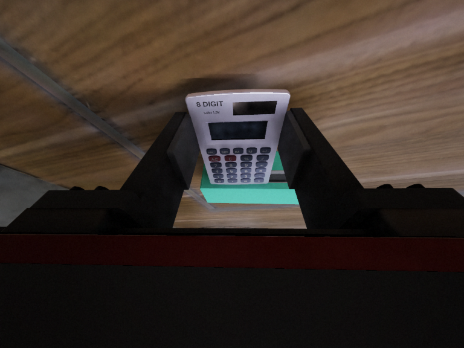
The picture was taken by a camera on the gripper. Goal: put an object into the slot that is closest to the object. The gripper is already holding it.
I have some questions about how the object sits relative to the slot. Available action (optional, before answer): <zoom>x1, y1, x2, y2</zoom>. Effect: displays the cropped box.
<zoom>160, 20, 370, 230</zoom>
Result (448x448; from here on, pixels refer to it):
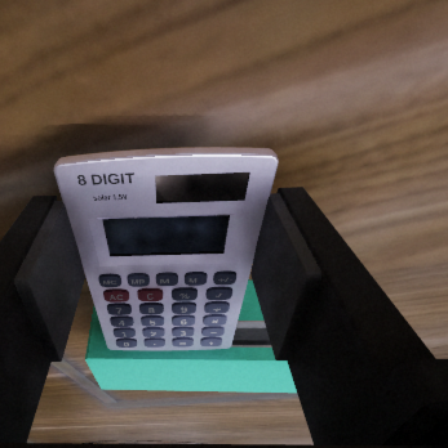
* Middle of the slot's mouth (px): [225, 333]
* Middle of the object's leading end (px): [168, 345]
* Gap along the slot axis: 2.0 mm
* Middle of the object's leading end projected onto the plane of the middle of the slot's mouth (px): [168, 347]
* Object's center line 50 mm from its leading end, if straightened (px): [165, 273]

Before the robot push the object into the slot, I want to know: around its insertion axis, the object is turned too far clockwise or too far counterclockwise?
Too far counterclockwise

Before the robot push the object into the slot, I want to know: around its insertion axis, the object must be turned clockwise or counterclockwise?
Clockwise

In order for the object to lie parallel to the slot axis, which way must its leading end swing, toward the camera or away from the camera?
Away

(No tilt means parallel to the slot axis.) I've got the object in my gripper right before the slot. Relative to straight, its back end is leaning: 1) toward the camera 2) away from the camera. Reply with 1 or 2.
2

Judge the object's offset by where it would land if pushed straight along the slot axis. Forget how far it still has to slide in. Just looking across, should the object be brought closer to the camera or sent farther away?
farther away

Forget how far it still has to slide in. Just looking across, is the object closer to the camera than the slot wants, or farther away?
closer

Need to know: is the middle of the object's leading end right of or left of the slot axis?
Left

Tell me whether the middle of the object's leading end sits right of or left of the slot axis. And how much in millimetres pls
Left, 25.2 mm
